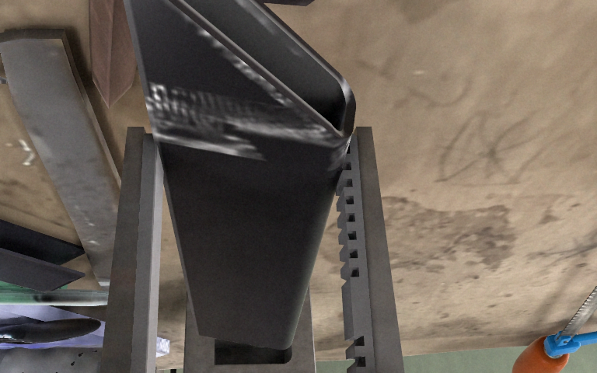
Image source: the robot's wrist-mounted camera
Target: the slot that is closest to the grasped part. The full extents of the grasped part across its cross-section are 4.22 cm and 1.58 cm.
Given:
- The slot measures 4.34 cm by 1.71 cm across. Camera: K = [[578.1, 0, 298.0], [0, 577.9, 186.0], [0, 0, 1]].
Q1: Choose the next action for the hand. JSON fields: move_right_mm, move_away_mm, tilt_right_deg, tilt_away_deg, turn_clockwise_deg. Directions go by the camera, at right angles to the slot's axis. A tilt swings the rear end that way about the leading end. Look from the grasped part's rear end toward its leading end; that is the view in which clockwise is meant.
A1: {"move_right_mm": 6.5, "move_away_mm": 11.7, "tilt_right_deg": 4, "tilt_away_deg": 2, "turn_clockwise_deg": -12}

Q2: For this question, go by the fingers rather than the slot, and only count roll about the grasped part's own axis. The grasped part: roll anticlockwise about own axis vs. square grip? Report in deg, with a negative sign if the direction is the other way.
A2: -11.9
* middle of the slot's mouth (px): (253, 348)
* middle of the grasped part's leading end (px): (247, 325)
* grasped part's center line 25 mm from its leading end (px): (248, 307)
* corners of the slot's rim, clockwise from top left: (214, 334), (291, 333), (292, 363), (214, 364)
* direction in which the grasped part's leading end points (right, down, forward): [-0.09, 0.51, 0.86]
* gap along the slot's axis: 70.9 mm
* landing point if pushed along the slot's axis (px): (235, 365)
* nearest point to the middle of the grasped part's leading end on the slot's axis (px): (268, 306)
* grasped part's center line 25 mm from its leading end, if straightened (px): (252, 307)
